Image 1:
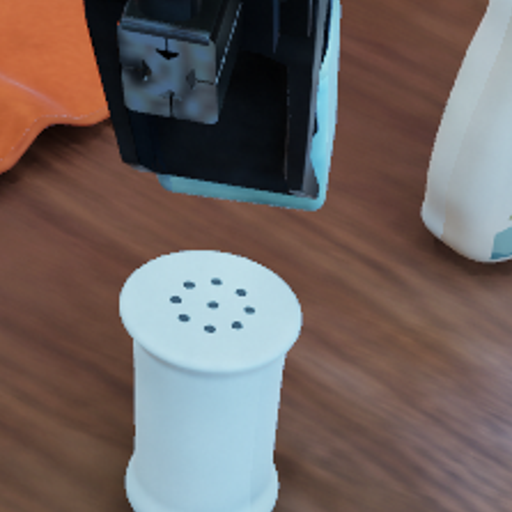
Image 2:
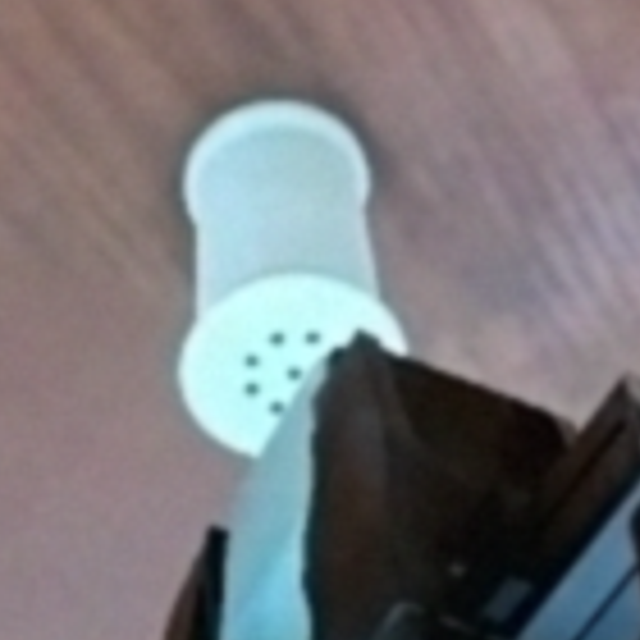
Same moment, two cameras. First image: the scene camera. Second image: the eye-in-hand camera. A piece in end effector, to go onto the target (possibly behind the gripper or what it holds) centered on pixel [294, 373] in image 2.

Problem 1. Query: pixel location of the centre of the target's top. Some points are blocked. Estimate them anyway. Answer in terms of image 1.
x=212, y=304
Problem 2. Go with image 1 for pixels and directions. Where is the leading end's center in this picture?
x=250, y=157
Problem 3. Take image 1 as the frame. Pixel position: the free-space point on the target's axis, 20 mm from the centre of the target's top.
x=218, y=211
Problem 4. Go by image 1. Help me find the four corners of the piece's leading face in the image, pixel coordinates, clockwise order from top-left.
x=182, y=100, x=335, y=124, x=322, y=218, x=156, y=195
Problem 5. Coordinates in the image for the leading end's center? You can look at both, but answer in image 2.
x=370, y=461
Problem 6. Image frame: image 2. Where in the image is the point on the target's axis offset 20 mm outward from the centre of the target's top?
x=304, y=479
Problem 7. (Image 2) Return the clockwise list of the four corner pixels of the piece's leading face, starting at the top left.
x=321, y=342, x=518, y=421, x=416, y=570, x=226, y=501
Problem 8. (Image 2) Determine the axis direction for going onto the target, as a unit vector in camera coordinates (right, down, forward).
[-0.11, -0.43, 0.90]
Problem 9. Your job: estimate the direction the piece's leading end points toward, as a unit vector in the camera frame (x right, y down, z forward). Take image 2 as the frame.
[-0.03, -0.43, 0.90]
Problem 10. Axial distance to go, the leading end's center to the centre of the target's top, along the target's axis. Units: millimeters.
25 mm
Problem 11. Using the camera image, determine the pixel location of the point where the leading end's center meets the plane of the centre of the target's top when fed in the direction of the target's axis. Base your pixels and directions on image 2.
x=350, y=330
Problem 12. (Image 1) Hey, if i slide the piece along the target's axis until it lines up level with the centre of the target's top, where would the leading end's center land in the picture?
x=242, y=275
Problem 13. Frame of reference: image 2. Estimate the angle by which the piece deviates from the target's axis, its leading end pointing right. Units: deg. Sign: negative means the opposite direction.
+5
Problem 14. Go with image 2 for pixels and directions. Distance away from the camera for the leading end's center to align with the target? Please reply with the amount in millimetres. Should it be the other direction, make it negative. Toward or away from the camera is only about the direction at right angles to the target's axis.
+6
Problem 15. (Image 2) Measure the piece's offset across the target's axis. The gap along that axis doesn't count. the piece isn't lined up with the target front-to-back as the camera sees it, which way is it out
forward, toward the camera
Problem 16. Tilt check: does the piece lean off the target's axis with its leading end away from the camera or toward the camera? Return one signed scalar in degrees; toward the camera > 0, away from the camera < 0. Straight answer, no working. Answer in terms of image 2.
-1
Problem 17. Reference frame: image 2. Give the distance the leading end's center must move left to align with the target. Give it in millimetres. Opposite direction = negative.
+8
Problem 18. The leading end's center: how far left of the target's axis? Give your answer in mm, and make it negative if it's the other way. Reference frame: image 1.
-4
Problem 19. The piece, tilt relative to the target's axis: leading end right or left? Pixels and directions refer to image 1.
right
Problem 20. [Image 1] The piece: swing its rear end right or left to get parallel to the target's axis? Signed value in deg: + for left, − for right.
-4
